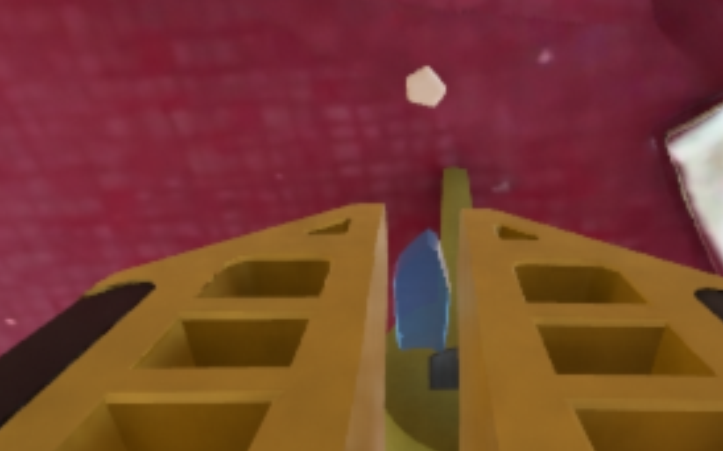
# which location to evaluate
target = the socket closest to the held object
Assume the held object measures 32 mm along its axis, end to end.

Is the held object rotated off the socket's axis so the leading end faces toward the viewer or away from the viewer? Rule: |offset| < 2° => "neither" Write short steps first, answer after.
If it were straight, the held object would be seen about 42° from end-on
It's seen about 24° from end-on
Its rear end leans 42 - 24 = 18° toward the viewer, so its leading end points away from the viewer
Answer: Away
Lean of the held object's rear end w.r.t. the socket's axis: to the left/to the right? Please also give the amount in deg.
Right, 1°
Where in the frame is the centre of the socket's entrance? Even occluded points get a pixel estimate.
(469, 366)
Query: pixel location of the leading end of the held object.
(422, 342)
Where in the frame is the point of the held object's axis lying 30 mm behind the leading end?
(423, 247)
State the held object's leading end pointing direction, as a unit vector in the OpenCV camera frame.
[-0.01, 0.70, 0.71]
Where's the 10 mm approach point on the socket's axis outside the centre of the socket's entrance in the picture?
(471, 326)
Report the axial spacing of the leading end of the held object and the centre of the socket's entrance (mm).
5.5 mm
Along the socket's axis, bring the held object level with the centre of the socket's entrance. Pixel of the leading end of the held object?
(422, 364)
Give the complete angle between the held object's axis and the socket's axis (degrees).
18°
